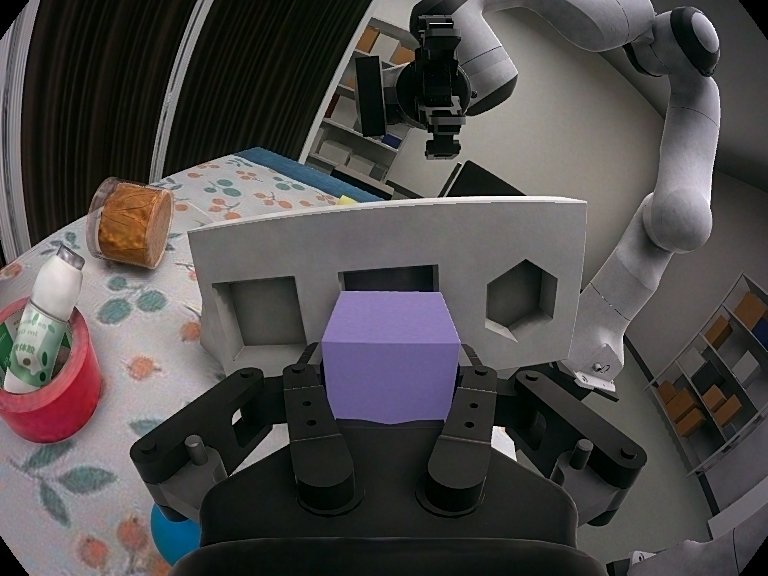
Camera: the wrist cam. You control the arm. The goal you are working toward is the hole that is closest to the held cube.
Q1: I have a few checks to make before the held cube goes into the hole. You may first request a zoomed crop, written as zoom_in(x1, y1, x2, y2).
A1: zoom_in(280, 200, 520, 440)
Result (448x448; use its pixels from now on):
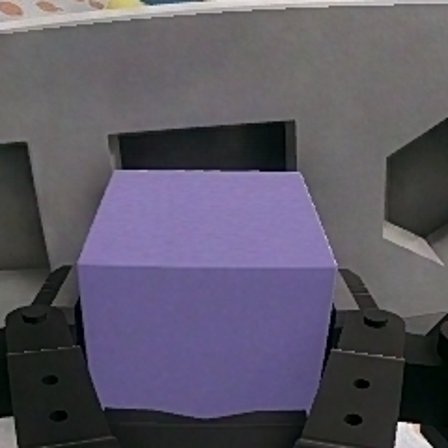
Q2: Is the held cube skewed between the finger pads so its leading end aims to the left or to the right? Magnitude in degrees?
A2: 0°
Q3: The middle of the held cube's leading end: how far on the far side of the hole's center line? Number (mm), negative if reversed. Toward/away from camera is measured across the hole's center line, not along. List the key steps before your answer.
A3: Leading end at (206, 252), hole at (207, 213)
Gap along the axis ≈ 3.7 mm
Pushed straight in, it lands at (205, 246)
Its miss has a component of 33.0 px further from the camera
Scale that way ≈ 3.14 px/mm
Offset = 33.0 / 3.14 = 10.5 mm
Final answer: 10.5
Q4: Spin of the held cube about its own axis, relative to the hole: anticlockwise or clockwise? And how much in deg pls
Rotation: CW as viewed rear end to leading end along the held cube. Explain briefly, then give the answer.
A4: Across its leading end, its midline runs from (117, 250) to (294, 253)
Matched to the hole, that would run from (118, 257) to (294, 246)
So it's rolled about 5° clockwise
Final answer: Clockwise, 5°
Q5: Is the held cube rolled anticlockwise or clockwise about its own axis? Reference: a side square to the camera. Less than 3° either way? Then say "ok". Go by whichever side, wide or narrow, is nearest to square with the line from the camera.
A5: ok
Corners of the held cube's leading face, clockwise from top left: (113, 168), (300, 171), (287, 324), (122, 321)
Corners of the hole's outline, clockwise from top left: (107, 134), (295, 119), (297, 282), (129, 295)
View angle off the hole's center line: 24°
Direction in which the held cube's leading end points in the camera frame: [0.02, -0.35, 0.94]
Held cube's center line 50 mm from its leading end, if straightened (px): (212, 364)
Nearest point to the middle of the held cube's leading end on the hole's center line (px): (208, 218)
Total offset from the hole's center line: 10.6 mm
